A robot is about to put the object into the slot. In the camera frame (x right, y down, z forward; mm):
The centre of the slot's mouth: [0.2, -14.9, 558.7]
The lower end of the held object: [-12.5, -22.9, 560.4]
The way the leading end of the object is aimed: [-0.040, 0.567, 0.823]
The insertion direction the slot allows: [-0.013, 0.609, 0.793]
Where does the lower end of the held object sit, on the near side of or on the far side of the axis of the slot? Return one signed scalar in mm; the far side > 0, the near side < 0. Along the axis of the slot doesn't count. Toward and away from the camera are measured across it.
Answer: 7.4

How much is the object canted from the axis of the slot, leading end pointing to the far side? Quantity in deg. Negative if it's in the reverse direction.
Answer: 3

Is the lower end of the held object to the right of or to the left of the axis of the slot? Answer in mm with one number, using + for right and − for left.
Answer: -12.8

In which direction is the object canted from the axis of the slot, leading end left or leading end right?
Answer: left
